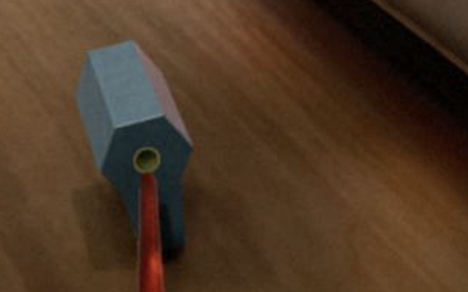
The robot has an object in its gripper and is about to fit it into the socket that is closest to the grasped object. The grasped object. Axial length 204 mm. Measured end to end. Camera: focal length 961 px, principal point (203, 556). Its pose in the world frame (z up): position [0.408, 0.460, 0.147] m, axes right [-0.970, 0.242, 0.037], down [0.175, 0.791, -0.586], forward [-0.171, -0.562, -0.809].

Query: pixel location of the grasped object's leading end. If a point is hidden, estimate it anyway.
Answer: (147, 177)
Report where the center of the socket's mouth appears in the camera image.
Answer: (146, 160)
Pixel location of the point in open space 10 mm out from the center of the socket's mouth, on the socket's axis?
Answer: (156, 186)
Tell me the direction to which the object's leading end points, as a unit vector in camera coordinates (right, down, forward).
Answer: [-0.04, -0.82, 0.58]
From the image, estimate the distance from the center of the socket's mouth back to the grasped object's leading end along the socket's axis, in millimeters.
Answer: 10.4 mm
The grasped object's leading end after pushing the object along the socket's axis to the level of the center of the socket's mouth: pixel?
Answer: (137, 150)
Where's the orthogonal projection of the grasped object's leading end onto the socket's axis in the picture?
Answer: (156, 187)
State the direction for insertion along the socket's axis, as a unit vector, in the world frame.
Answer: [0.00, -1.00, 0.00]
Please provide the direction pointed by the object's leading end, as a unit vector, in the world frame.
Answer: [-0.20, -0.98, 0.01]
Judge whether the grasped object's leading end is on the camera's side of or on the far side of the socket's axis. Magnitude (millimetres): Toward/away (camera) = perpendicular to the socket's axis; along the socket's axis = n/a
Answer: camera's side, 3.1 mm
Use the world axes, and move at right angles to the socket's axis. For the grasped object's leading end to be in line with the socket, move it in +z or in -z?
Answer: -z
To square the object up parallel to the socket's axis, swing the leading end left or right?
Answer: left
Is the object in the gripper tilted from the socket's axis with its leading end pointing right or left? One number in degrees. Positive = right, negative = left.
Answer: 11
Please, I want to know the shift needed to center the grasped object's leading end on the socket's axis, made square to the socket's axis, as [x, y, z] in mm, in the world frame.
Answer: [-2.0, 0.0, -2.6]
